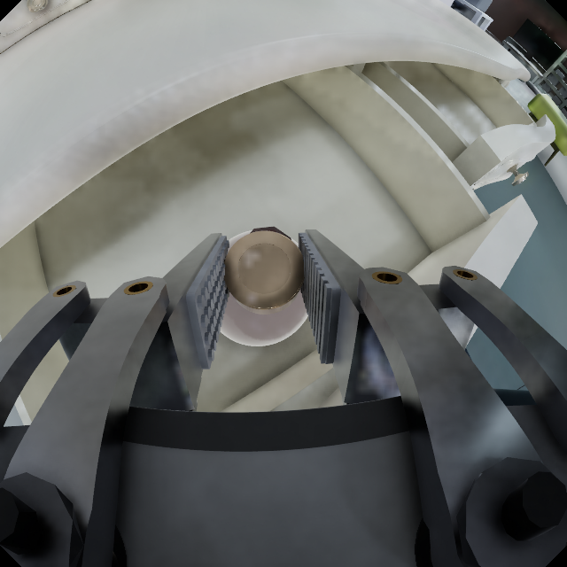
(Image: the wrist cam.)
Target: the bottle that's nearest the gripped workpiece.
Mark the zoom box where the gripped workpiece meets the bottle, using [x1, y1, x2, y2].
[190, 190, 370, 370]
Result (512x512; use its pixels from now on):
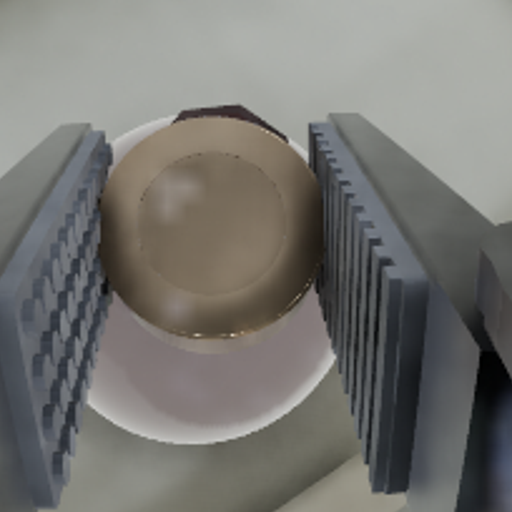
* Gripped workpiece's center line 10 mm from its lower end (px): [212, 232]
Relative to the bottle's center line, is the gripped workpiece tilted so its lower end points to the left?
No
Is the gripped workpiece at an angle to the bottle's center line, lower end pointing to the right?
Yes
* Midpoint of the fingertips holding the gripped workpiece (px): [212, 201]
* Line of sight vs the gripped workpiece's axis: 15 degrees
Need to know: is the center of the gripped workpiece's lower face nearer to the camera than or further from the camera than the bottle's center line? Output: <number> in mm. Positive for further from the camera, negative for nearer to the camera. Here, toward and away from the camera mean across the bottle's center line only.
-13.6
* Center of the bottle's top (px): [221, 172]
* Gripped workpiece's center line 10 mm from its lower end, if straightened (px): [219, 232]
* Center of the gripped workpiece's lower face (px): [214, 251]
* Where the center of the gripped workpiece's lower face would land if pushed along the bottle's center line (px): [212, 259]
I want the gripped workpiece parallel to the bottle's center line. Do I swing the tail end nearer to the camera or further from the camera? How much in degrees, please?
1 degree further
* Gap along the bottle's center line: 4.4 mm
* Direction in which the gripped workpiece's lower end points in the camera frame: [-0.04, 0.23, 0.97]
